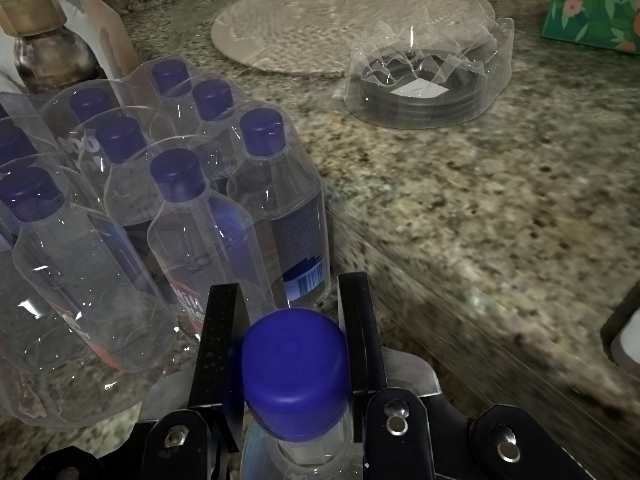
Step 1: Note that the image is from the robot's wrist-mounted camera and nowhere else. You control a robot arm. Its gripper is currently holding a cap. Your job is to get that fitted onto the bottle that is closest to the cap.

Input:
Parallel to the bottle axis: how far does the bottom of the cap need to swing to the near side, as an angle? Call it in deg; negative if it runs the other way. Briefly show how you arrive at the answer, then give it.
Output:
If it were straight, the cap would be seen about 24° from end-on
It's seen about 28° from end-on
Its tail end leans 28 - 24 = 4° to the far side, so its bottom points to the near side
So: -4
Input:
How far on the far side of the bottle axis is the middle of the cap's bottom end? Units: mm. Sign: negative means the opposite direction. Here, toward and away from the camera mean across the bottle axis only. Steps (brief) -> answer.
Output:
Bottom at (299, 388), bottle at (306, 409)
Gap along the axis ≈ 19.7 mm
Pushed straight on, it lands at (306, 414)
Its miss has a component of 4.9 px to the near side
Scale that way ≈ 3.15 px/mm
Offset = 4.9 / 3.15 = 1.6 mm
So: -1.6
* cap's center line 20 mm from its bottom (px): (290, 349)
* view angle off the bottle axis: 22°
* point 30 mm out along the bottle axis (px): (295, 366)
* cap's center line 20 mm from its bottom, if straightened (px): (290, 353)
